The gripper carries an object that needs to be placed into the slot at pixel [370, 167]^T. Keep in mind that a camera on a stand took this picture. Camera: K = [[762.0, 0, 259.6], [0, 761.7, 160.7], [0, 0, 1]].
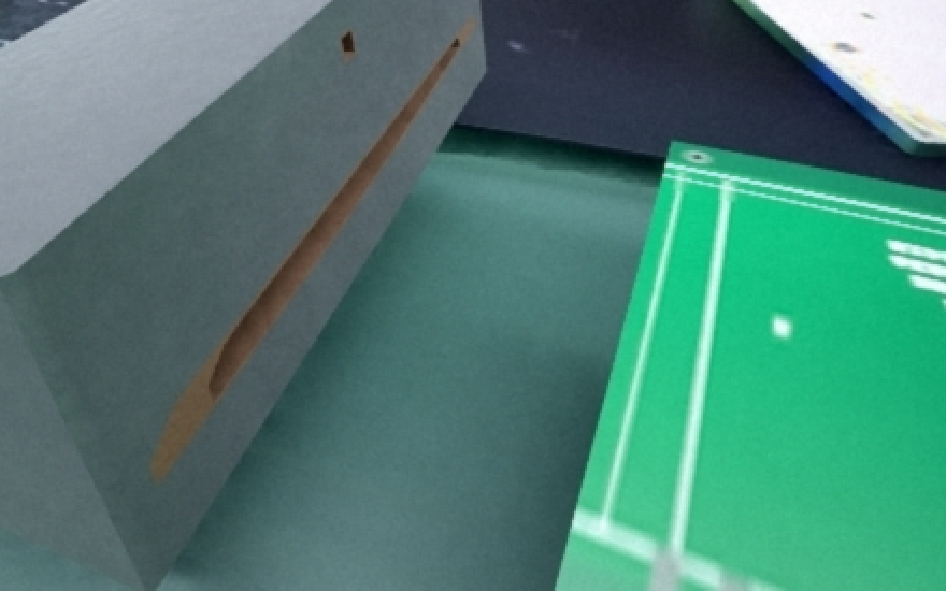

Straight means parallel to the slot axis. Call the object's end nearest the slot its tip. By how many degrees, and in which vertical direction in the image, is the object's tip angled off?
10° up
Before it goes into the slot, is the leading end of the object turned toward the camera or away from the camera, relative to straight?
toward
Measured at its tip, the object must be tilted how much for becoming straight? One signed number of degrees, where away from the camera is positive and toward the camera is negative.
+5°
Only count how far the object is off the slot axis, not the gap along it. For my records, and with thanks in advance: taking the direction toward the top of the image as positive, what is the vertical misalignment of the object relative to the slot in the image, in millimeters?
-15 mm
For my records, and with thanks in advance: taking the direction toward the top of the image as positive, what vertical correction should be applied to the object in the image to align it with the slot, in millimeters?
+15 mm
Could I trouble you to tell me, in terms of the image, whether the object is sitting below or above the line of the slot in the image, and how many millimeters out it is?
Below, 15 mm
